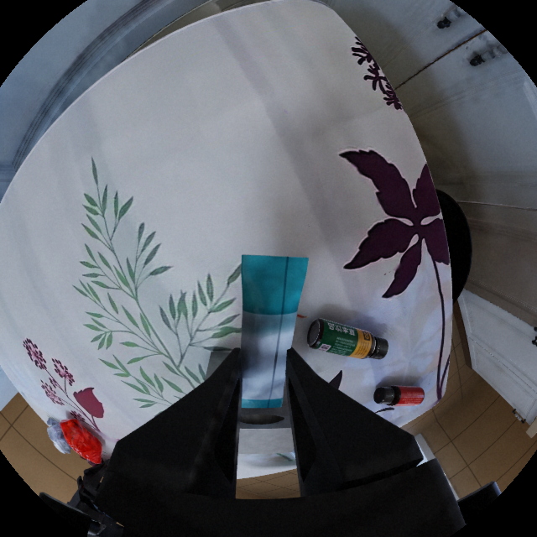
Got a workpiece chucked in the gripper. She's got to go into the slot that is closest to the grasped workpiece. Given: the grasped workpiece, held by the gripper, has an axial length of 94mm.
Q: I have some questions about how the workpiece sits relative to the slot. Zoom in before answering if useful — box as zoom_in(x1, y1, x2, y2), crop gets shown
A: zoom_in(140, 250, 370, 480)
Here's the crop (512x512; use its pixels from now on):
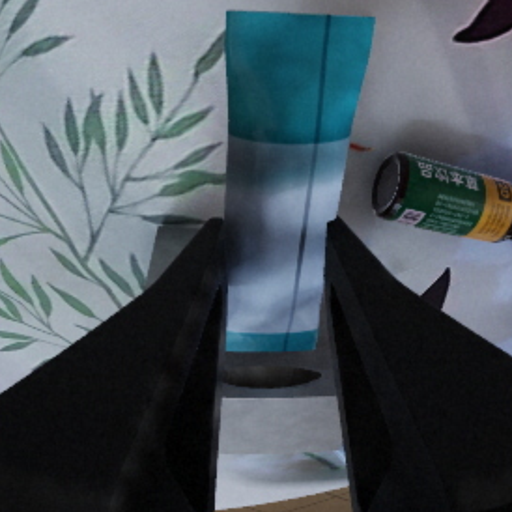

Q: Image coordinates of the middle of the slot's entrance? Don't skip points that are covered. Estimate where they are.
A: (266, 376)

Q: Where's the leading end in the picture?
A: (267, 350)

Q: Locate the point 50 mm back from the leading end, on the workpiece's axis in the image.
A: (282, 216)

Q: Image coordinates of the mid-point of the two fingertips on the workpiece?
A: (274, 237)

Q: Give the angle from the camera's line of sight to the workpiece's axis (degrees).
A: 34 degrees

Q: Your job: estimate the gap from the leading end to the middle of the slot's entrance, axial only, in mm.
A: 8.7 mm

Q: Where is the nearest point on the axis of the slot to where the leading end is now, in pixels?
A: (268, 358)

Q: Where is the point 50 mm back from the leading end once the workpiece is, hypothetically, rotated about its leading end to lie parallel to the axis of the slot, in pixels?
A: (282, 204)

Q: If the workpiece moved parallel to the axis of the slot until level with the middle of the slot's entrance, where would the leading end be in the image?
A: (265, 368)

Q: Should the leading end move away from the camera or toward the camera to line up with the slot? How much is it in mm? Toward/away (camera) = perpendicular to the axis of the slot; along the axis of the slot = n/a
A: toward, 2.9 mm

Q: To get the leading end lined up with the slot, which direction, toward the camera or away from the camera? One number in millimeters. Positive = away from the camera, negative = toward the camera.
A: -2.9

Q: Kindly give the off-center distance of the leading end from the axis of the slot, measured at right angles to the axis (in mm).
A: 3.0 mm
